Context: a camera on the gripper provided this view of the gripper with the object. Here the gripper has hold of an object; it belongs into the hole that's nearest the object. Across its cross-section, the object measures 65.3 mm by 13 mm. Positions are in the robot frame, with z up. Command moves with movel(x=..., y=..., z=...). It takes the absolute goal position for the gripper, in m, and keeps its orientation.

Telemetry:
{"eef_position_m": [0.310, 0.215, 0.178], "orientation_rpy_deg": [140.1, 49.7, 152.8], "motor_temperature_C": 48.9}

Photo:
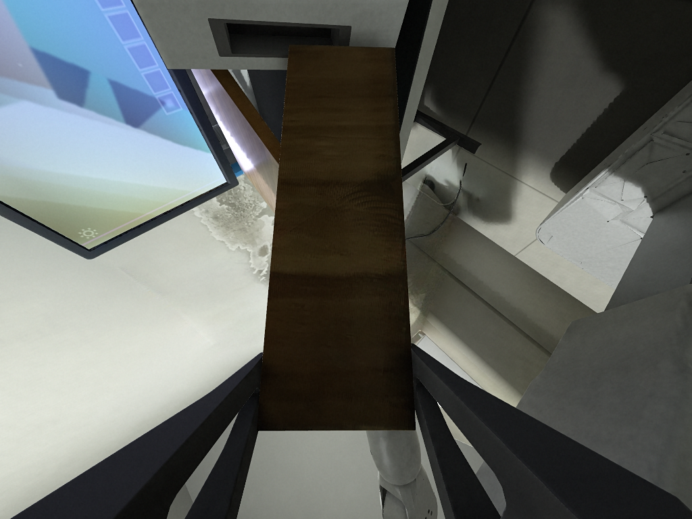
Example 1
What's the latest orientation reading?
[140.1, 49.7, 152.8]
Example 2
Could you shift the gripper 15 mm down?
movel(x=0.310, y=0.215, z=0.163)
